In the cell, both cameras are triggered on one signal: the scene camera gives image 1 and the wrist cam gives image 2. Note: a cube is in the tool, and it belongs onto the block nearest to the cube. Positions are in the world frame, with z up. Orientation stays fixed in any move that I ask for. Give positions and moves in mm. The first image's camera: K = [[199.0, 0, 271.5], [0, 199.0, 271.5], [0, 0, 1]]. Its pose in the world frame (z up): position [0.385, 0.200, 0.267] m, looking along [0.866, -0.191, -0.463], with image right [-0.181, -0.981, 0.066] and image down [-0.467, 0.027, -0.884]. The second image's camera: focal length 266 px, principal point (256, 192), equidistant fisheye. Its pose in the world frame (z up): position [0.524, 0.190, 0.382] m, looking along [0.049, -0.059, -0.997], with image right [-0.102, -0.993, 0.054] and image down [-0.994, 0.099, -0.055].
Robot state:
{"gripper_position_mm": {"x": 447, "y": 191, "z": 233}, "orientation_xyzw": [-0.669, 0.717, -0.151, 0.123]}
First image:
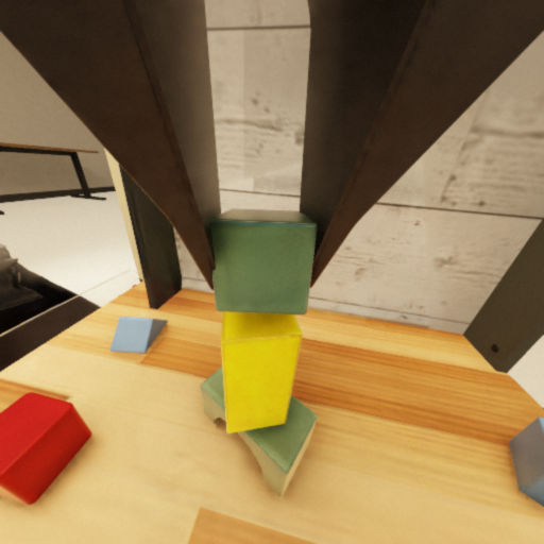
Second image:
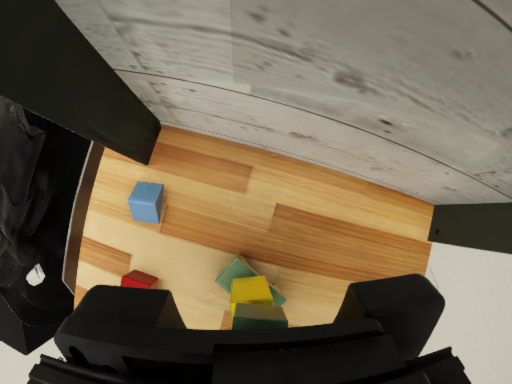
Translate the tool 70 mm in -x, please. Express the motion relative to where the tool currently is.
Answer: {"x": -70, "y": 0, "z": 0}
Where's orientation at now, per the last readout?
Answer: [-0.669, 0.717, -0.151, 0.123]
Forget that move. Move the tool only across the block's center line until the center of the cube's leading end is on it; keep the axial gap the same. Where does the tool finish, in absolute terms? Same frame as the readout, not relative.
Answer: {"x": 447, "y": 193, "z": 233}
